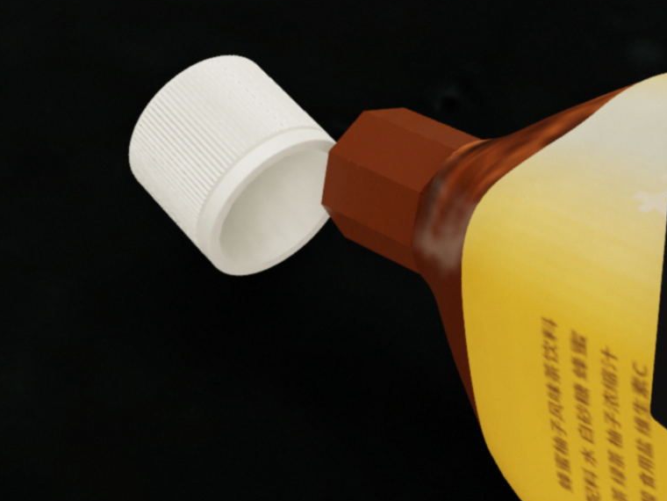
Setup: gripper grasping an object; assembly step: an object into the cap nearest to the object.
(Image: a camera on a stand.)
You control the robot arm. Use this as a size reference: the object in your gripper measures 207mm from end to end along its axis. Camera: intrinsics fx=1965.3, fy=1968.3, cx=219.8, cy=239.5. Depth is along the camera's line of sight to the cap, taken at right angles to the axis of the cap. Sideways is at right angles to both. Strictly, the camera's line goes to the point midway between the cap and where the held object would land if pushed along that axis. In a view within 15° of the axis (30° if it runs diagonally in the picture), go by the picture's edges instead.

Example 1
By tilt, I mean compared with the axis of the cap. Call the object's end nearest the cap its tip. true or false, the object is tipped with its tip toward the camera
false

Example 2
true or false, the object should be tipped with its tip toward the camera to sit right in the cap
true

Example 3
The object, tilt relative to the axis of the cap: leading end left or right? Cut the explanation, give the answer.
left

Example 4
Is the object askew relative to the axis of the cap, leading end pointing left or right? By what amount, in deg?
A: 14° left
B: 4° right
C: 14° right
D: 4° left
A
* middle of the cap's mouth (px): (279, 208)
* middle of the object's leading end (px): (374, 172)
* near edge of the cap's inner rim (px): (250, 181)
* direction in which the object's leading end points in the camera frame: [-0.61, -0.32, 0.72]
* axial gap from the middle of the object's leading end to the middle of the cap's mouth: 0.7 cm
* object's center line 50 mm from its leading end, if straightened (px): (575, 370)
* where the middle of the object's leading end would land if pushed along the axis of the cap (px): (348, 146)
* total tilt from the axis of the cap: 21°
